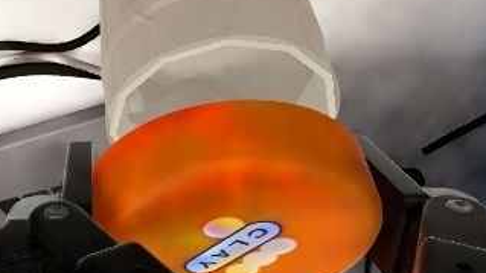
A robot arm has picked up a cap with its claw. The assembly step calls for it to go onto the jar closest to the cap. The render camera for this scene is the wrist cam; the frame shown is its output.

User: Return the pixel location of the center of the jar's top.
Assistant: (220, 124)
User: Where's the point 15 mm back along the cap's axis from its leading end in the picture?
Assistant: (229, 238)
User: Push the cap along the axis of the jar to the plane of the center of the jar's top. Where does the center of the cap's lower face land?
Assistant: (209, 126)
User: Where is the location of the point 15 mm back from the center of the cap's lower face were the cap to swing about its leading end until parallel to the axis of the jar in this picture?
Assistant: (229, 238)
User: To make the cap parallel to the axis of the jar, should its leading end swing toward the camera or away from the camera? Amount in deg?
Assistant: Away, 1 degree
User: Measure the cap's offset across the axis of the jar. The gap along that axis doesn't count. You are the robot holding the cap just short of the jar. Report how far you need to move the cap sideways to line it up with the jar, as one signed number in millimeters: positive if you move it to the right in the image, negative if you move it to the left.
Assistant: +3 mm
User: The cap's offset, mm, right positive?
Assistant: -3 mm
